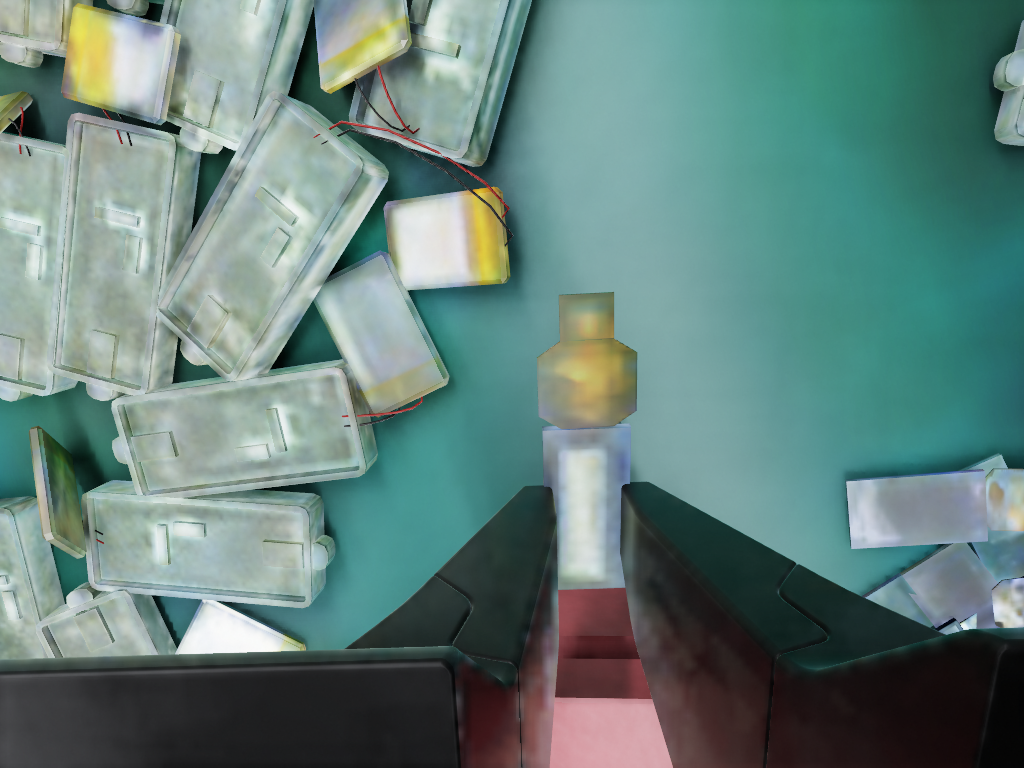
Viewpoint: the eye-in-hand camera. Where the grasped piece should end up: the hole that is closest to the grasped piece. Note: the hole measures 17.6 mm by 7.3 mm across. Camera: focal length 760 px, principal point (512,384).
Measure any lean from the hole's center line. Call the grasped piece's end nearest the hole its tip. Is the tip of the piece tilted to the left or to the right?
The tip is tilted to the left.

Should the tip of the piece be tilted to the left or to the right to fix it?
The tip should be tilted to the right.

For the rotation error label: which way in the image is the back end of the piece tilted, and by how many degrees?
Right, 2°

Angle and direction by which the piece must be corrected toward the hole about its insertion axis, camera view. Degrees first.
7° clockwise

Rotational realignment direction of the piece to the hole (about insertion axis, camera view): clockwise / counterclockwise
clockwise

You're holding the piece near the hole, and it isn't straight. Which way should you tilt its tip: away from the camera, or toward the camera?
toward

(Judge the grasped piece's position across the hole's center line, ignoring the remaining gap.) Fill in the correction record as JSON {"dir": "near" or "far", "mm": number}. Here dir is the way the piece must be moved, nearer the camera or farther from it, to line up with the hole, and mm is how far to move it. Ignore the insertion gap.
{"dir": "far", "mm": 12.3}

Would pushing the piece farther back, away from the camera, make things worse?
No
